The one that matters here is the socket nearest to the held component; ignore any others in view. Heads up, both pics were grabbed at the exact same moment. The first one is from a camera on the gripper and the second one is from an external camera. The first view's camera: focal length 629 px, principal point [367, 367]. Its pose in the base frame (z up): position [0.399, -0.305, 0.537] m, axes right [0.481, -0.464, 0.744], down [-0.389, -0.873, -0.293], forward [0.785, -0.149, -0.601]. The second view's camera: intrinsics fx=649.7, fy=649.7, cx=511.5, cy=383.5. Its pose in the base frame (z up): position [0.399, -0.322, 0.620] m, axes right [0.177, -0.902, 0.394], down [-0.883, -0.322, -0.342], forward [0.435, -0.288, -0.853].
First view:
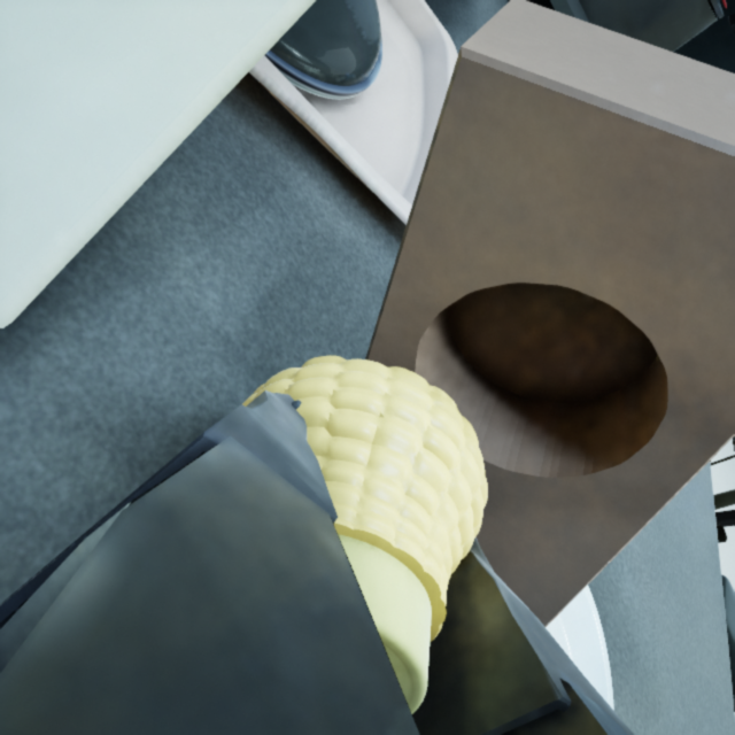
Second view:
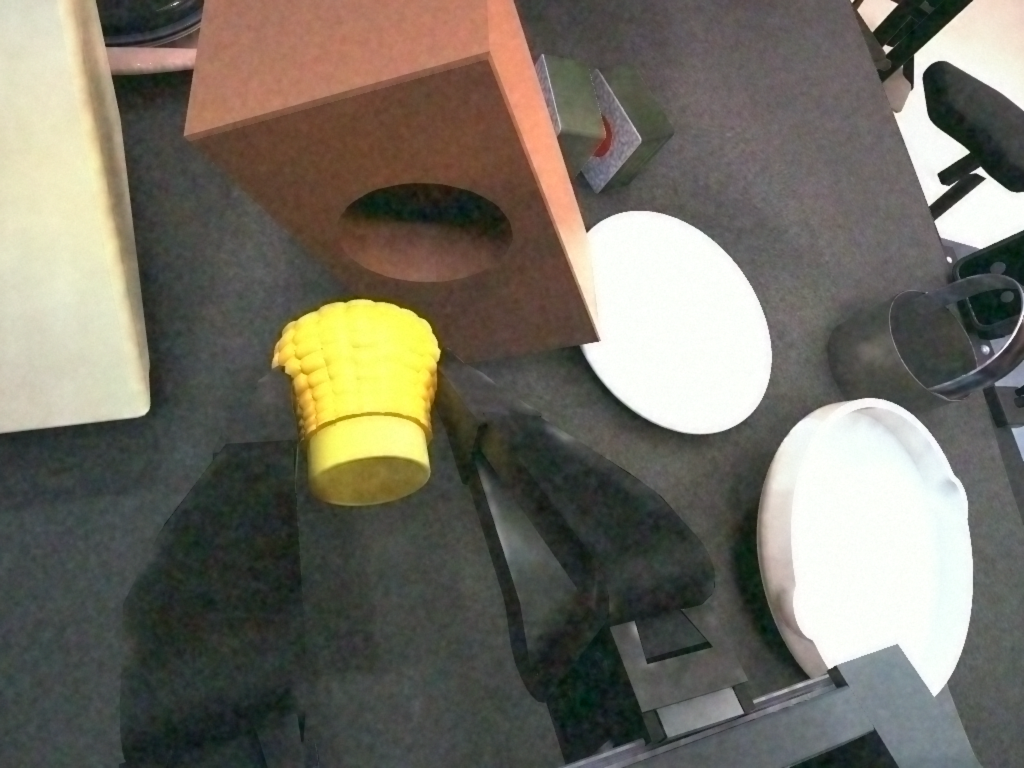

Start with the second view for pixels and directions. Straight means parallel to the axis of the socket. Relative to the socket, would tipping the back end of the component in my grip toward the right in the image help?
No
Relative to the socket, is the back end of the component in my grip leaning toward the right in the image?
Yes
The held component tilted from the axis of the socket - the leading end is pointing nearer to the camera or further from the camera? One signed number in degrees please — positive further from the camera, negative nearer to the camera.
12
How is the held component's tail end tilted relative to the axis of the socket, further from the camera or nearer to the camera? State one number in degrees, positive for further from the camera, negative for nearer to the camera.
-12
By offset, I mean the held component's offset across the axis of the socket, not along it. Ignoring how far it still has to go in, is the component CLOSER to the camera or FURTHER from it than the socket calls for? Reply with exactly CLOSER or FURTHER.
FURTHER
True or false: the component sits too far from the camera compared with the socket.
True
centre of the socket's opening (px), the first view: [532, 390]
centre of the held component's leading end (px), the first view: [357, 454]
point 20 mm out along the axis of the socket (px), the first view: [510, 476]
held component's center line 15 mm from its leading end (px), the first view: [341, 528]
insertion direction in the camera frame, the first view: [0.35, -0.59, 0.72]
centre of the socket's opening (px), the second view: [426, 238]
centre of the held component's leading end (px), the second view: [357, 348]
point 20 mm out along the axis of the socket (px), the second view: [426, 314]
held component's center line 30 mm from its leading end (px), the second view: [368, 457]
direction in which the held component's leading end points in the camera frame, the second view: [-0.20, -0.84, 0.51]
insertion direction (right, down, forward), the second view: [-0.05, -0.94, 0.35]
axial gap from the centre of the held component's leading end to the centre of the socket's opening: 21 mm
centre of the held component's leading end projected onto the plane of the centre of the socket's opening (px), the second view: [360, 273]
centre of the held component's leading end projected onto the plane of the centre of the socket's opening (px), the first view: [399, 374]
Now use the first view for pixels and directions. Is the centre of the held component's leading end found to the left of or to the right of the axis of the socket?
left
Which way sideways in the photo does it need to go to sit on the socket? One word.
right
